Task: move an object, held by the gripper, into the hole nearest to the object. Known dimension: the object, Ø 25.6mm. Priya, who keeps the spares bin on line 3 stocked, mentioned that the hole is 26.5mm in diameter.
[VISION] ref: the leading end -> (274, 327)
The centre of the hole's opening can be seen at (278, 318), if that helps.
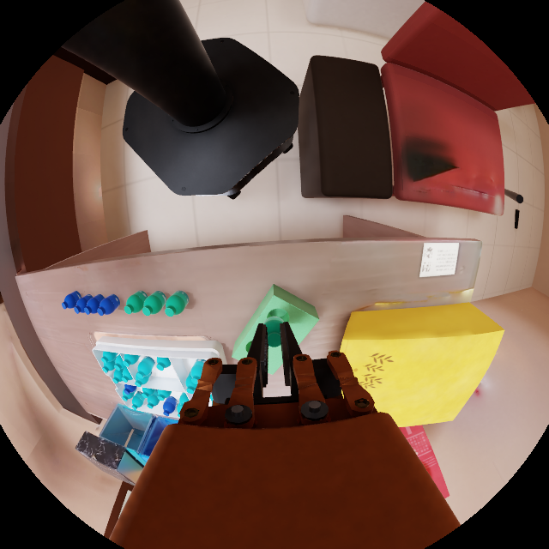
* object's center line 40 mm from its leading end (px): (274, 340)
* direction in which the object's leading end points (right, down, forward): [-0.01, -0.05, 1.00]
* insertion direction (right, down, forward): [-0.01, -0.34, 0.94]
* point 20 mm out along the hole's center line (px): (278, 327)
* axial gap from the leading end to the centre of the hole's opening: 30 mm
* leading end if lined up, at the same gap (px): (278, 333)
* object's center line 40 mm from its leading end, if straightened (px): (274, 351)
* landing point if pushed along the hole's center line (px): (273, 312)

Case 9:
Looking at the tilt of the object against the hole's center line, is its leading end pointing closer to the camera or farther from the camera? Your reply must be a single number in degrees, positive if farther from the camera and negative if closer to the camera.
17

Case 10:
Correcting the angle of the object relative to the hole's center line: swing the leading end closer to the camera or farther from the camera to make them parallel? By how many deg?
closer, 17 degrees

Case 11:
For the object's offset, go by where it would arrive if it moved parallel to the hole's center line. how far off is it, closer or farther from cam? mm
closer, 8 mm

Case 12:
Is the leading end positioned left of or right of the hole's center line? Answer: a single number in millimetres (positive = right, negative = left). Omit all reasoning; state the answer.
-5

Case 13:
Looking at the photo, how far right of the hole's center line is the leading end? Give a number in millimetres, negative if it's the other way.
-5
